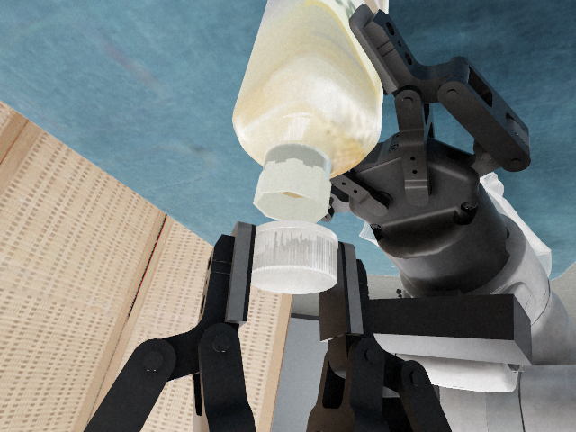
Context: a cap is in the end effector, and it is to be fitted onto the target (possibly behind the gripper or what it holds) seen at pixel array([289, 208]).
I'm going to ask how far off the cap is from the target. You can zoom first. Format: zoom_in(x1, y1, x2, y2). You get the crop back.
zoom_in(240, 170, 380, 310)
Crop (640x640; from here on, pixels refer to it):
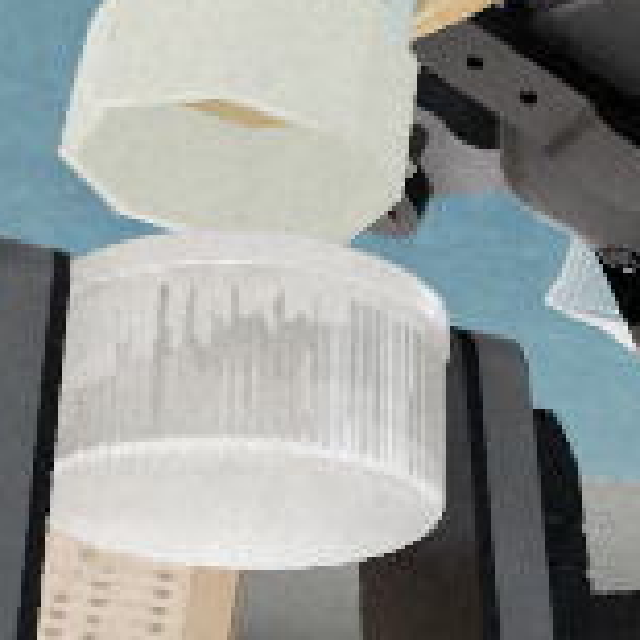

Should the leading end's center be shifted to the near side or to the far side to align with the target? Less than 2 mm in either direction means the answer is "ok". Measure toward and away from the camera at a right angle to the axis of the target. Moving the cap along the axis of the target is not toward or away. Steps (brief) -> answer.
Leading end at [241, 322], target at [225, 177]
Gap along the axis ≈ 11.8 mm
Pushed straight on, it lands at [262, 205]
Its miss has a component of 21.3 px to the far side
Scale that way ≈ 4.73 px/mm
Offset = 21.3 / 4.73 = 4.5 mm
Answer: near side

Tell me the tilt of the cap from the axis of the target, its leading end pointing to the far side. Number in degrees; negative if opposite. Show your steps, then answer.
If it were straight, the cap would be seen about 69° from end-on
It's seen about 66° from end-on
Its rear end leans 69 - 66 = 3° to the near side, so its leading end points to the far side
Answer: 3

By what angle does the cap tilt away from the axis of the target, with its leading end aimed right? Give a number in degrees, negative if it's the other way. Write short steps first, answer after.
Leading end at [241, 322]
10 mm back along its center line: [236, 428]
If it were straight, that would be at [222, 428]
The difference has a component of 14.2 px right
At about 11.5 px/mm, that's 14.2 / 11.5 = 1.2 mm
Its rear end leans asin(1.2 / 10) = 7° that way, so its leading end points left
Answer: -7
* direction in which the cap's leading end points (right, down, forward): [0.05, -0.88, 0.47]
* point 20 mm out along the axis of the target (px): [185, 384]
